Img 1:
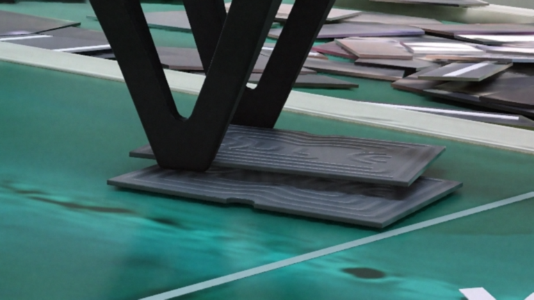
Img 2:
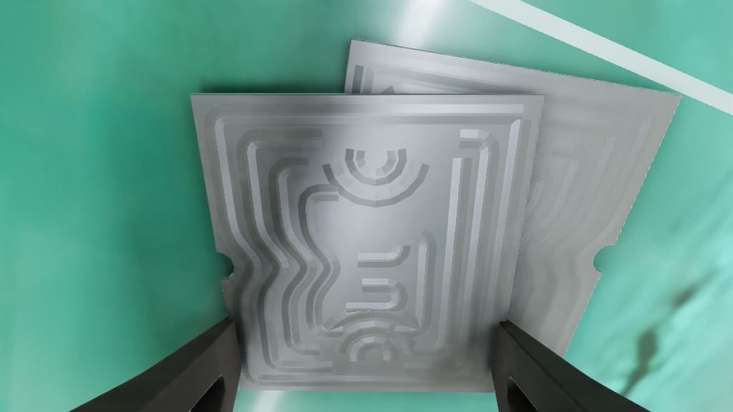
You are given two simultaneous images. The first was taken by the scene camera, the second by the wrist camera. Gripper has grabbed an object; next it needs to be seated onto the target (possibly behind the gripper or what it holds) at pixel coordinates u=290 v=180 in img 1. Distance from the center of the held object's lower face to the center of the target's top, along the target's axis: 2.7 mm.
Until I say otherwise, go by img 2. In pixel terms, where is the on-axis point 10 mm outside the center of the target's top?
[480, 261]

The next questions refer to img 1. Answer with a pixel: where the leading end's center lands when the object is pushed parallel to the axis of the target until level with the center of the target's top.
[293, 164]

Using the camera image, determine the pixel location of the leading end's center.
[294, 155]

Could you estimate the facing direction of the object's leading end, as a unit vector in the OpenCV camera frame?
[-0.07, 0.98, 0.16]

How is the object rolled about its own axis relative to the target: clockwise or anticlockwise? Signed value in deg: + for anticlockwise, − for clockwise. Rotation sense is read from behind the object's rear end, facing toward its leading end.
9

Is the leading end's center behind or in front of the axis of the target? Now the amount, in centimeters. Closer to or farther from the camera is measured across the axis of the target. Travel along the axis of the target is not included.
behind, 2.5 cm

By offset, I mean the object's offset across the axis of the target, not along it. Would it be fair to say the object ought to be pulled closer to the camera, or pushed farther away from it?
pulled

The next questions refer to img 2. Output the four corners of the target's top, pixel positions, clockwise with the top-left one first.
[348, 35], [686, 94], [554, 380], [306, 349]

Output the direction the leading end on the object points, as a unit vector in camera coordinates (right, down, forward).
[0.01, -0.42, 0.91]

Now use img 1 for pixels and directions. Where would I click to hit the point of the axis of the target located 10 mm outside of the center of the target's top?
[293, 145]

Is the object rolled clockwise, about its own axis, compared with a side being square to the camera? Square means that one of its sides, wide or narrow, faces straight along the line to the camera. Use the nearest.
yes

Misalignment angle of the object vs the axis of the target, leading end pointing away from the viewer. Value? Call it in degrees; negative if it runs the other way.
-1

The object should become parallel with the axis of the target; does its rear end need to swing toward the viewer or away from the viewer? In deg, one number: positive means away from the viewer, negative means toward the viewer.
-1

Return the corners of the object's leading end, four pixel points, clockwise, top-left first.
[128, 158], [198, 126], [445, 152], [408, 188]

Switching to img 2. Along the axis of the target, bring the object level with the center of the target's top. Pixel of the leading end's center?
[366, 257]

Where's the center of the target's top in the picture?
[470, 239]

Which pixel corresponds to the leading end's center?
[366, 263]

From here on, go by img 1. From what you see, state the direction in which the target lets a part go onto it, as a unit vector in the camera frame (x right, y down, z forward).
[-0.07, 0.98, 0.18]

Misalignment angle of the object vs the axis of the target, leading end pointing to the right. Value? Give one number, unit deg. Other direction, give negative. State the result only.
0

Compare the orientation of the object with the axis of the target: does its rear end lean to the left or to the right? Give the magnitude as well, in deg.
0 degrees
